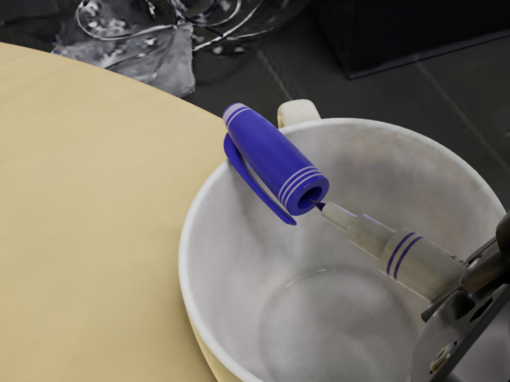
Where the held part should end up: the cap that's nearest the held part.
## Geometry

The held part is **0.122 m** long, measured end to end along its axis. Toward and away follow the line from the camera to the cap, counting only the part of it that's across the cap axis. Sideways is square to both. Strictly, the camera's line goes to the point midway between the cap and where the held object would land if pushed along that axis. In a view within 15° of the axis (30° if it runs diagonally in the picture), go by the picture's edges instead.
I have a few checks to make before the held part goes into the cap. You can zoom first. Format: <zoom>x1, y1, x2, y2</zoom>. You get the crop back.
<zoom>250, 180, 370, 300</zoom>
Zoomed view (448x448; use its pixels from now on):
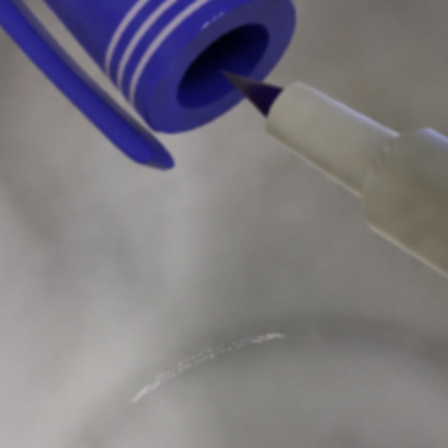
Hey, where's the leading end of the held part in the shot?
x=217, y=69
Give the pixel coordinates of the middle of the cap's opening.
x=223, y=66
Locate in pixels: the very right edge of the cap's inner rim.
x=266, y=27
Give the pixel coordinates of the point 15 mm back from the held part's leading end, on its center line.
x=347, y=146
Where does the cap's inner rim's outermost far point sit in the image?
x=239, y=84
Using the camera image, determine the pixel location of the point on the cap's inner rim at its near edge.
x=206, y=47
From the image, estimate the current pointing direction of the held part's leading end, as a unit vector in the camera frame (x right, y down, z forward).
[-0.71, -0.45, 0.54]
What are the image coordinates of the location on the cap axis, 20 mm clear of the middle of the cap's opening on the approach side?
x=356, y=213
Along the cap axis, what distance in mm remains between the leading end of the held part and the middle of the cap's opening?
4.3 mm
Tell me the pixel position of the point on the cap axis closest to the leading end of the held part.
x=250, y=97
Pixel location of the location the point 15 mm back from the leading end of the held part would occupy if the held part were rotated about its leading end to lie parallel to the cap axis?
x=321, y=183
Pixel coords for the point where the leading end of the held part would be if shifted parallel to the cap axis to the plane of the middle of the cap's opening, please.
x=189, y=37
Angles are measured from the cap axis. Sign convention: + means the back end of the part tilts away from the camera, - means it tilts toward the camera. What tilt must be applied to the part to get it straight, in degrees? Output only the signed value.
+4.1
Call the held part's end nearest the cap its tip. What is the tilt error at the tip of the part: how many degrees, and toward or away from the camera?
4.1° away from the camera
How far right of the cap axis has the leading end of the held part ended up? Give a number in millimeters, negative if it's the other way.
-0.5
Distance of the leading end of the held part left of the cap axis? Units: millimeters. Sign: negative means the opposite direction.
0.5
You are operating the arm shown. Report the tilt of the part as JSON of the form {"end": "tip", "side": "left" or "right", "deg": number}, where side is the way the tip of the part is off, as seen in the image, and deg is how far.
{"end": "tip", "side": "left", "deg": 15.0}
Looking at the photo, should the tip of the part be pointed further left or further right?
It should be pointed further right.
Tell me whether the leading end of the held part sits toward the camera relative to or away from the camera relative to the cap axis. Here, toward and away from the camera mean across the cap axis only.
toward
